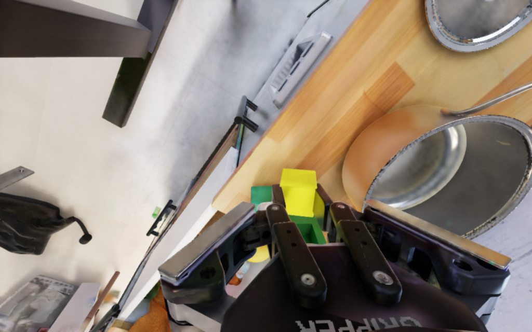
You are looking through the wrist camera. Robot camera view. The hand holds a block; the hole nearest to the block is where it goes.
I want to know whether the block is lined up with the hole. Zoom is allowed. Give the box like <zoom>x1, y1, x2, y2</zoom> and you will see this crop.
<zoom>240, 170, 360, 290</zoom>
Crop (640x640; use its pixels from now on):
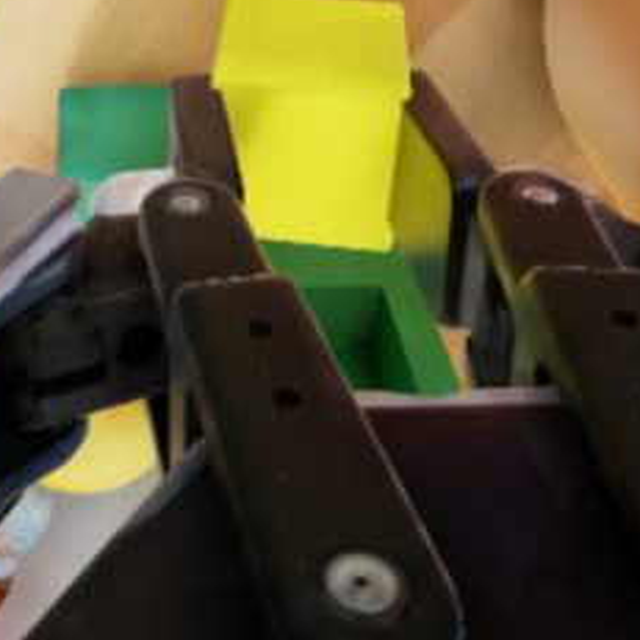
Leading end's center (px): (300, 186)
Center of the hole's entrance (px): (322, 345)
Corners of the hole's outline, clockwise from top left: (233, 289), (382, 285), (424, 408), (255, 413)
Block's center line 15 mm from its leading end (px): (306, 113)
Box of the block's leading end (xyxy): [204, 127, 391, 255]
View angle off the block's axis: 51°
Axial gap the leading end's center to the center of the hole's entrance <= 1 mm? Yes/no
No
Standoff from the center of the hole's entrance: 42.3 mm
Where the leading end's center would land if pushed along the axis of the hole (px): (280, 364)
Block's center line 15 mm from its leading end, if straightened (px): (308, 113)
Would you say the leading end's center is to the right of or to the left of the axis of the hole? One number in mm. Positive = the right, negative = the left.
-7.5
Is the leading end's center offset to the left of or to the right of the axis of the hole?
Left
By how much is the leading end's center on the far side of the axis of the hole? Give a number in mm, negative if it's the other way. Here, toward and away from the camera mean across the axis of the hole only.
-6.6
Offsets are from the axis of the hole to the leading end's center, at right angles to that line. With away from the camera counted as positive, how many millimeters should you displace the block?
6.6 mm
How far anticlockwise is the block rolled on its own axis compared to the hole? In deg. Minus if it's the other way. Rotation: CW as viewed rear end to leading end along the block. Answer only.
-12
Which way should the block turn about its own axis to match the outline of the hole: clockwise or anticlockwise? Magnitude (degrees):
12° anticlockwise
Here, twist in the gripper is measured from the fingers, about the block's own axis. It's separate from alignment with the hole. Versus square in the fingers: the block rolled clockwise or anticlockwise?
Clockwise
